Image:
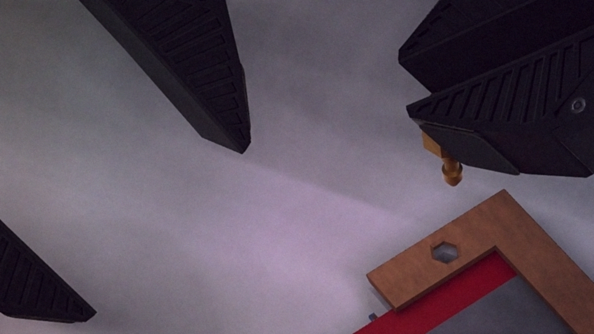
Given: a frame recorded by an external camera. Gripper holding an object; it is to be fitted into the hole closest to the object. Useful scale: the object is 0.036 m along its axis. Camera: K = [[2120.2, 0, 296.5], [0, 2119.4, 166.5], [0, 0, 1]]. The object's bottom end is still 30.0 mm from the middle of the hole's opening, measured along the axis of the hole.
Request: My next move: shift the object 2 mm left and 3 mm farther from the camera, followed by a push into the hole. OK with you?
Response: No. That move goes the wrong way. Swing the object's back end 3 degrees right and 2 degrees farther from the camera, pivoting on its lower end. Move the object 2 mm left and 3 mm closer to the camera. Then slide it straight in.
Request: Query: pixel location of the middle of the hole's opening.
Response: (445, 250)
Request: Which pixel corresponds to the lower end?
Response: (453, 183)
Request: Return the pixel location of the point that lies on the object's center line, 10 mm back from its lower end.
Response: (451, 164)
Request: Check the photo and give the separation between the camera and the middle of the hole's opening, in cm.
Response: 63.7 cm
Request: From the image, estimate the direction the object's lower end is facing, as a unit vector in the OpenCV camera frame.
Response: [0.11, 0.55, 0.83]
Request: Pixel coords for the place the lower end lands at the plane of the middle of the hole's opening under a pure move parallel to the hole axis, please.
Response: (453, 241)
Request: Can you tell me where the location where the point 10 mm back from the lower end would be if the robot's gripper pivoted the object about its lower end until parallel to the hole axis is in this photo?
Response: (453, 162)
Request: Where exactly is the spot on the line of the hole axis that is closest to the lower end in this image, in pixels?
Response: (445, 192)
